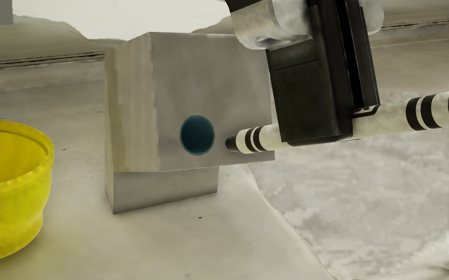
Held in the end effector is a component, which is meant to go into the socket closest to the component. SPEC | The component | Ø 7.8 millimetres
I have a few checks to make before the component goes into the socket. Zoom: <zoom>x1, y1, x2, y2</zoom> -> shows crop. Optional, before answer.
<zoom>150, 70, 290, 210</zoom>
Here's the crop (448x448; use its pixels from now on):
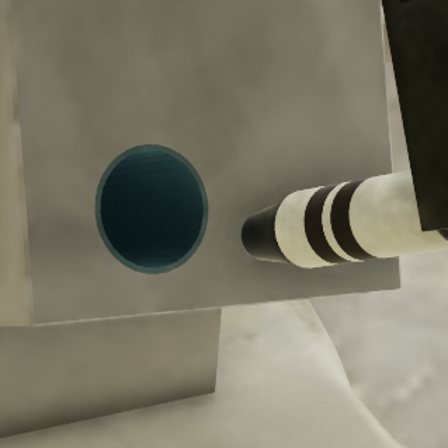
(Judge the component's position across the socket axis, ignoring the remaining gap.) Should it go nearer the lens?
Yes
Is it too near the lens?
No
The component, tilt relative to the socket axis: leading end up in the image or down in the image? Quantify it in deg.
down, 3 deg
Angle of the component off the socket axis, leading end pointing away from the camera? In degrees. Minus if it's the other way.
-4
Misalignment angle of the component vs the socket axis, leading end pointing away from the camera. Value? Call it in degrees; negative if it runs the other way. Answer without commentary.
-4
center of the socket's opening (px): [152, 209]
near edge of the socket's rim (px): [100, 212]
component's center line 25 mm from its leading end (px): [411, 212]
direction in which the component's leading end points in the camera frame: [-0.58, 0.10, 0.81]
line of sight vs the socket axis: 30 deg
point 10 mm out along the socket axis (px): [200, 204]
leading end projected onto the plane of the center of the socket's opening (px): [202, 240]
